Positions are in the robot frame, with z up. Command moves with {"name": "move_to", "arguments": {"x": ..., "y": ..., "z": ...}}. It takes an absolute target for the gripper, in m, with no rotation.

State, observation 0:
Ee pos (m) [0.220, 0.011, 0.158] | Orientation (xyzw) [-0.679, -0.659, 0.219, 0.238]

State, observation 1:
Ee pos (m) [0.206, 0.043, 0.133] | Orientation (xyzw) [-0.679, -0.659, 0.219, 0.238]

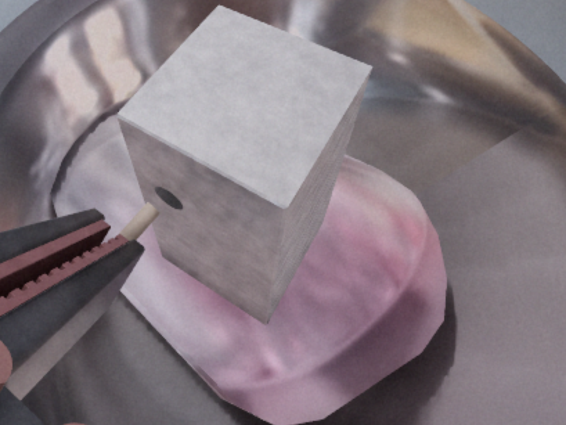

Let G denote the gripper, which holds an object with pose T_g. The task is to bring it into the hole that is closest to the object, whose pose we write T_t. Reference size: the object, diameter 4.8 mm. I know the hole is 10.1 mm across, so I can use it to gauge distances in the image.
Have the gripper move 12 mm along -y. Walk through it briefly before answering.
Now at [0.206, 0.043, 0.133]
Move by [0.000, -0.012, 0.000]
x: 0.206 + 0.000 = 0.206
y: 0.043 - 0.012 = 0.031
z: 0.133 + 0.000 = 0.133
=> {"name": "move_to", "arguments": {"x": 0.206, "y": 0.031, "z": 0.133}}
